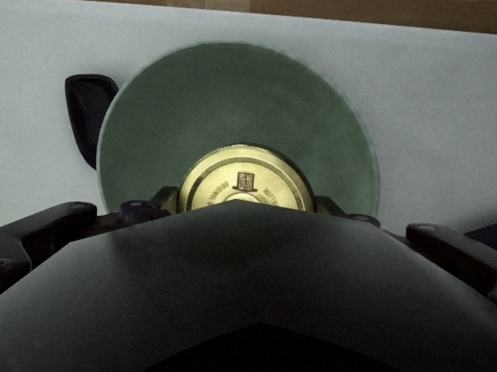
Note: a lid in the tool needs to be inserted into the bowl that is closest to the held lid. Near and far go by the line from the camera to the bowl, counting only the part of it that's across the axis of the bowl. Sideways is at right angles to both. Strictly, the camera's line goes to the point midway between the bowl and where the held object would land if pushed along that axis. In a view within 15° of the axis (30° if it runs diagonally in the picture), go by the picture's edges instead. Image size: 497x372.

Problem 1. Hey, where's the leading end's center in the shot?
[245, 210]

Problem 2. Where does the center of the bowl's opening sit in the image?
[222, 187]

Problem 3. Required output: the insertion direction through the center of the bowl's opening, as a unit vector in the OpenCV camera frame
[0.25, -0.23, 0.94]

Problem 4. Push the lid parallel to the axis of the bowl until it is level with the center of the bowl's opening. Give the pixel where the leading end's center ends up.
[248, 202]

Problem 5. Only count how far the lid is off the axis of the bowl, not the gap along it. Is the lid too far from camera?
Yes

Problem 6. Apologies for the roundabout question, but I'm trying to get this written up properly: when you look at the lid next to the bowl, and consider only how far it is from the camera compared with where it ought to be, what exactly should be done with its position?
Move it closer to the camera

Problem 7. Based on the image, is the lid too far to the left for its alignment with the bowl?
No

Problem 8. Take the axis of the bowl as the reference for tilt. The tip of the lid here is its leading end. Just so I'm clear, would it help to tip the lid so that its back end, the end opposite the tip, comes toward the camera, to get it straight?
No

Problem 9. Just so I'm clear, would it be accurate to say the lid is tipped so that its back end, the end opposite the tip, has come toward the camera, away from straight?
Yes
